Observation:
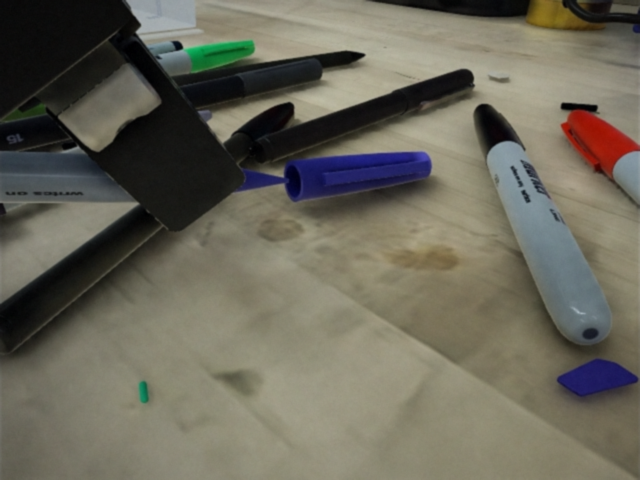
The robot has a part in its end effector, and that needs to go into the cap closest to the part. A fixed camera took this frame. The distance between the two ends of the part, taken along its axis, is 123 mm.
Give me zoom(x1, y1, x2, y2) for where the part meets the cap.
zoom(230, 100, 350, 220)
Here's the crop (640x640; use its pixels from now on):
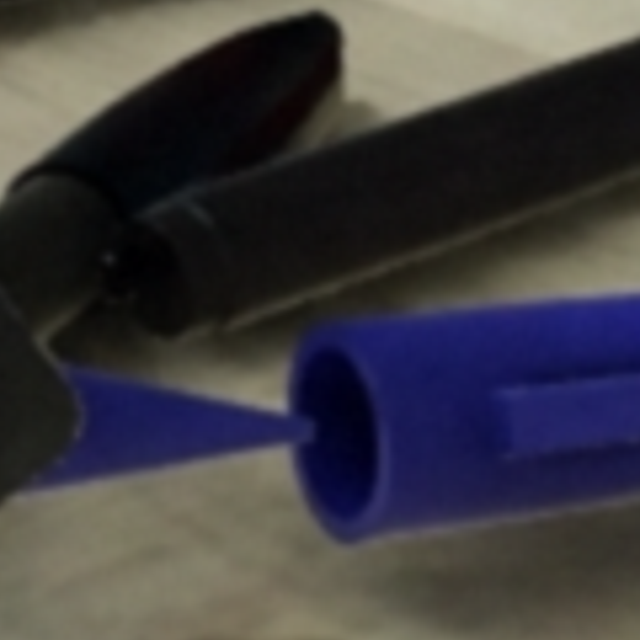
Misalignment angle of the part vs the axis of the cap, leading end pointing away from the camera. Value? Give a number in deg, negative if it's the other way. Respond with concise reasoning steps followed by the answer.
Leading end at (313, 430)
10 mm back along its center line: (122, 427)
If it were straight, that would be at (129, 453)
The difference has a component of 5.4 px away from the camera
At about 7.9 px/mm, that's 5.4 / 7.9 = 0.7 mm
Its tail end leans asin(0.7 / 10) = 4° that way, so its leading end points towards the camera
Answer: -4
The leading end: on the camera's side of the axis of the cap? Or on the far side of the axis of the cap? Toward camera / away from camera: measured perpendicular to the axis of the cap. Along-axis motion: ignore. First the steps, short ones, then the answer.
Leading end at (313, 430), cap at (336, 434)
Gap along the axis ≈ 4.5 mm
Pushed straight in, it lands at (392, 420)
Its miss has a component of 56.5 px towards the camera
Scale that way ≈ 8.83 px/mm
Offset = 56.5 / 8.83 = 6.4 mm
Answer: camera's side
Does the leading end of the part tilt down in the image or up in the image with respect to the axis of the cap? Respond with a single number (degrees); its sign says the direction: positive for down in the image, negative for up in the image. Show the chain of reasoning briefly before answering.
Leading end at (313, 430)
10 mm back along its center line: (122, 427)
If it were straight, that would be at (129, 453)
The difference has a component of 26.0 px up in the image
At about 20.77 px/mm, that's 26.0 / 20.77 = 1.3 mm
Its tail end leans asin(1.3 / 10) = 7° that way, so its leading end points down in the image
Answer: 7
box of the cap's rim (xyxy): [296, 345, 379, 522]
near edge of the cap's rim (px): (377, 429)
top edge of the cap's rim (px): (325, 345)
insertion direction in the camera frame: [0.86, -0.17, 0.48]
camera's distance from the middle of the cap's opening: 14.5 cm
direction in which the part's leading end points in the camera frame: [0.90, -0.04, 0.43]
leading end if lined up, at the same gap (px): (260, 444)
